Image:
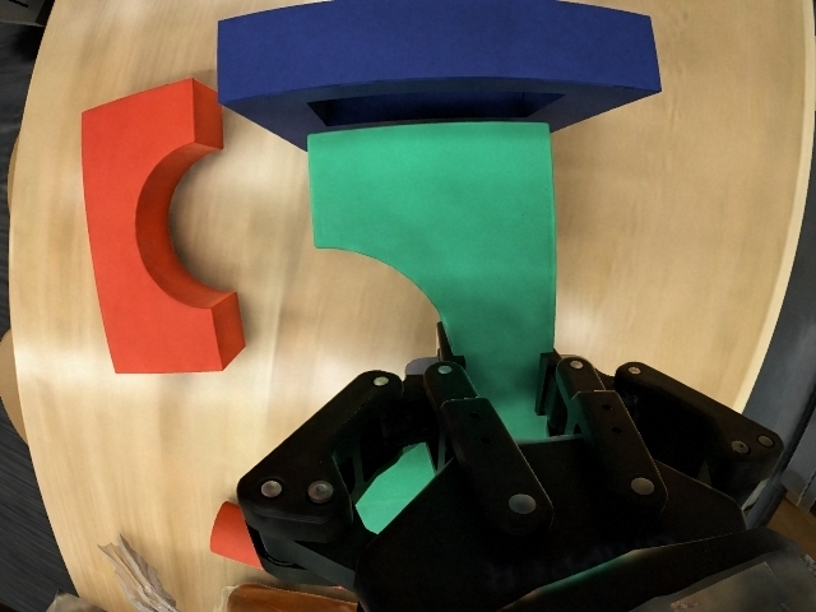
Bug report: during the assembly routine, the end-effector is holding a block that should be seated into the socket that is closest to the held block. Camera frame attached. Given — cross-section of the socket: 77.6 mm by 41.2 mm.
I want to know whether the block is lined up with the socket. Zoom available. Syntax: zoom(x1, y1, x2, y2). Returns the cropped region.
zoom(280, 80, 720, 520)
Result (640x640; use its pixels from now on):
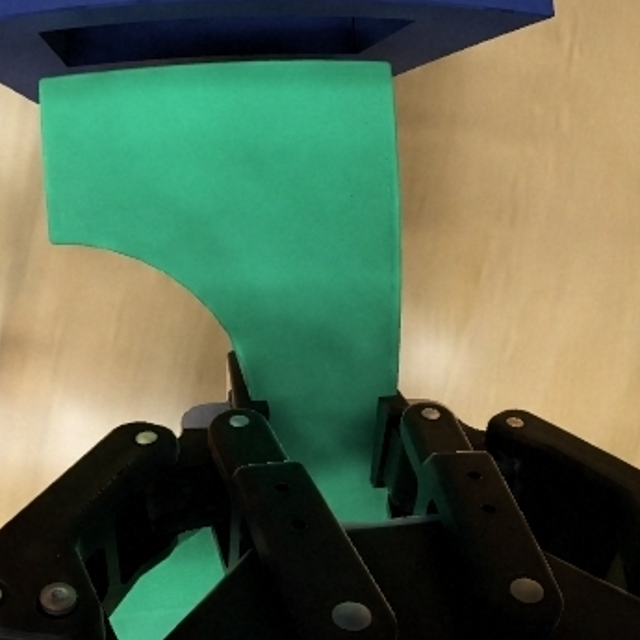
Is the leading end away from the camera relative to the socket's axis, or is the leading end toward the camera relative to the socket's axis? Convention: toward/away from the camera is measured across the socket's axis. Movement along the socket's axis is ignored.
Away
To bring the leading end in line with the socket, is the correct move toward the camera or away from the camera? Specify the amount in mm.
Toward, 4.0 mm
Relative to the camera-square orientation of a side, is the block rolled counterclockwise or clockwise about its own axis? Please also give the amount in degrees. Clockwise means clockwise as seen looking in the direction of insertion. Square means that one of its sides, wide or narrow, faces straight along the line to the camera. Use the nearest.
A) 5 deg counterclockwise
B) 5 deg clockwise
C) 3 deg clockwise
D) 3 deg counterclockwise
B
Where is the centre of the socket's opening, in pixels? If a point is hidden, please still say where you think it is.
(223, 38)
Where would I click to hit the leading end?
(211, 74)
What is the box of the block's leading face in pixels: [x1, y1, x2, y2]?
[37, 58, 391, 97]
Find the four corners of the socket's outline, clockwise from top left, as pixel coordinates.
(37, 32), (417, 20), (358, 54), (67, 67)
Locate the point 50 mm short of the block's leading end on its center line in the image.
(224, 282)
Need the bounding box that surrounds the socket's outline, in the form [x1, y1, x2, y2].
[37, 20, 417, 67]
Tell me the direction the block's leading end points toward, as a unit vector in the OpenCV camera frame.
[-0.07, -0.97, -0.24]
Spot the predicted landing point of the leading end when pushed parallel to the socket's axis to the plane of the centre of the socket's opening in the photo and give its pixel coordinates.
(209, 43)
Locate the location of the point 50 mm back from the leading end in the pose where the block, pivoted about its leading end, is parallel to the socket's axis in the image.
(225, 282)
